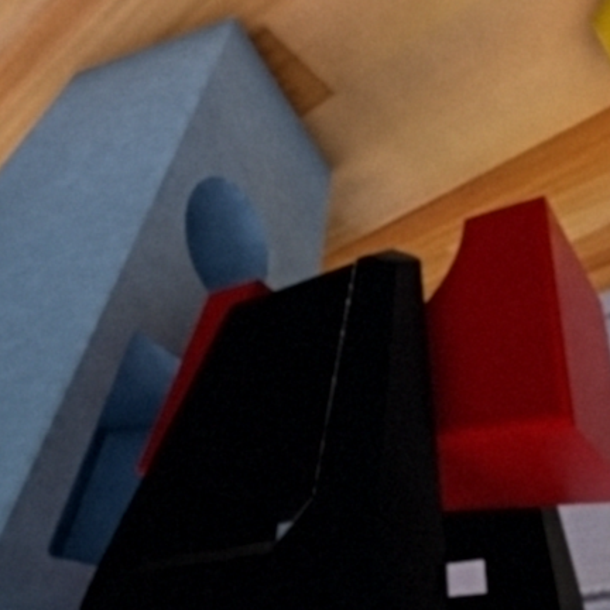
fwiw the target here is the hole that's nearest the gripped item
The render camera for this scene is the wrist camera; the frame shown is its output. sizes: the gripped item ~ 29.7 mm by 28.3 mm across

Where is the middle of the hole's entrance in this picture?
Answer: x=169, y=459
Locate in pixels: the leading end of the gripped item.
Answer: x=242, y=405
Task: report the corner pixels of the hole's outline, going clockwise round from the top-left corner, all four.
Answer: x=134, y=328, x=242, y=404, x=205, y=589, x=44, y=555
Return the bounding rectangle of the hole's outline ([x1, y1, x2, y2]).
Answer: [44, 328, 242, 589]
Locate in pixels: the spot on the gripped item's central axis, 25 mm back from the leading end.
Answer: x=362, y=385
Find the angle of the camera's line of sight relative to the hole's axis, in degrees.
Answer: 50
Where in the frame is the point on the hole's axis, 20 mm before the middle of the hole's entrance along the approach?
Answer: x=279, y=441
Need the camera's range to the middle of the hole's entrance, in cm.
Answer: 10.2 cm
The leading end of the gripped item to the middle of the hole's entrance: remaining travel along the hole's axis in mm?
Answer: 10.8 mm
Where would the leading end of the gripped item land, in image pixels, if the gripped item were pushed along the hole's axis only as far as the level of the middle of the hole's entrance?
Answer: x=187, y=416
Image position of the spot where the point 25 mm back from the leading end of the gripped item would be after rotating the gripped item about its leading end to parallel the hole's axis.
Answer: x=377, y=380
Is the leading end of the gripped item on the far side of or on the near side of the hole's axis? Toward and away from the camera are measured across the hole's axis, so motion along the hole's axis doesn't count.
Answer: far side
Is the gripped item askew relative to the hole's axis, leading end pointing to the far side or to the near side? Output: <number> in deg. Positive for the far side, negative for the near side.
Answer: 13
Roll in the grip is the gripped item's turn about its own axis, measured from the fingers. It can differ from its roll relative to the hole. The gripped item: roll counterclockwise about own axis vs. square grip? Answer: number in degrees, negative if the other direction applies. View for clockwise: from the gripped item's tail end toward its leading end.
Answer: -2
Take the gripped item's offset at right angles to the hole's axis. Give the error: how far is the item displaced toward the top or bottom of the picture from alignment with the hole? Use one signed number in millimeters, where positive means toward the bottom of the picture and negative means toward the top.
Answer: -6.4 mm
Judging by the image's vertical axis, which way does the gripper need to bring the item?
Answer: Down
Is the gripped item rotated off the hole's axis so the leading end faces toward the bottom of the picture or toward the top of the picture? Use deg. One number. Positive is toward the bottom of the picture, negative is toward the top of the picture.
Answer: -1
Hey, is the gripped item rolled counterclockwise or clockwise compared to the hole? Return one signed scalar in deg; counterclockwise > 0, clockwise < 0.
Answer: -1
